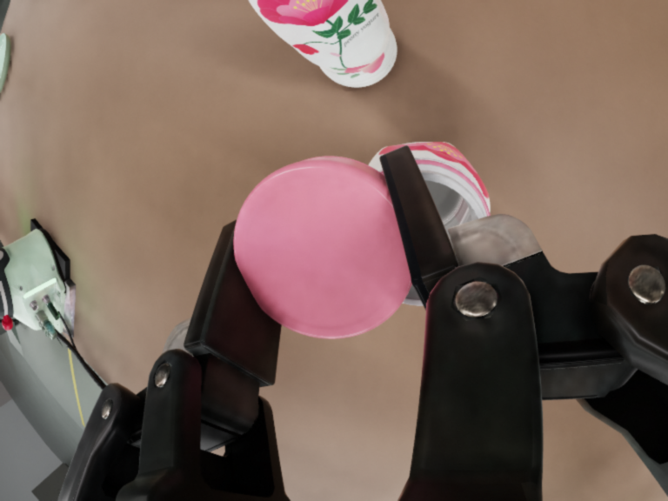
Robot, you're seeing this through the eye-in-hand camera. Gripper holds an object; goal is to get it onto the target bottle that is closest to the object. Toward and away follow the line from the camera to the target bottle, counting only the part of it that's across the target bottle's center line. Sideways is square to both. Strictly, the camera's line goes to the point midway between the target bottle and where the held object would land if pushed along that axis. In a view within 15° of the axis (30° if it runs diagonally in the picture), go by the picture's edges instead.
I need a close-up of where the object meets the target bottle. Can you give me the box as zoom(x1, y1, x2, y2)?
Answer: zoom(170, 40, 580, 450)
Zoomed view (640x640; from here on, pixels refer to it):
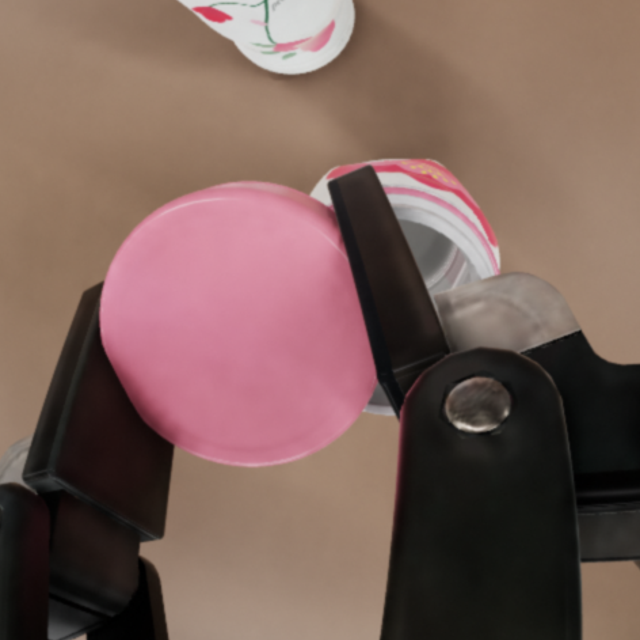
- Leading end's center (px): (250,315)
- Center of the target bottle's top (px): (392,317)
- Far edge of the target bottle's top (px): (339,404)
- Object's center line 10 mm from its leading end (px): (234,338)
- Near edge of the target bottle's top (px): (447,220)
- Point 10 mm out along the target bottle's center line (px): (391,335)
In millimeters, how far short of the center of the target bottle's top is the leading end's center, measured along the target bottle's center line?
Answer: Hard to tell when looking along the axis: roughly 4 to 15 mm. A side view would help.
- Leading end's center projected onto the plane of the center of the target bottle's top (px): (261,305)
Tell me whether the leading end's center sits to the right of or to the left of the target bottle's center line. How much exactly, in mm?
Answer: Left, 19.2 mm
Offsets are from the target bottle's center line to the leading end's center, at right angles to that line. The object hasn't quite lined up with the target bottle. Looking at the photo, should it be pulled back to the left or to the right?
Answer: It should be pulled back to the right.
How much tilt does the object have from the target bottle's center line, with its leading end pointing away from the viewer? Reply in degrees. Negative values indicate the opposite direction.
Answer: -1
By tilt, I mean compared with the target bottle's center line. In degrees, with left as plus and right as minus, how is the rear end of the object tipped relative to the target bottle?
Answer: -5°
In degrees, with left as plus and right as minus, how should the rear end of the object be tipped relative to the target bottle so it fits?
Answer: +5°
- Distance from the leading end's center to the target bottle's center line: 21.2 mm
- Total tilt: 5°
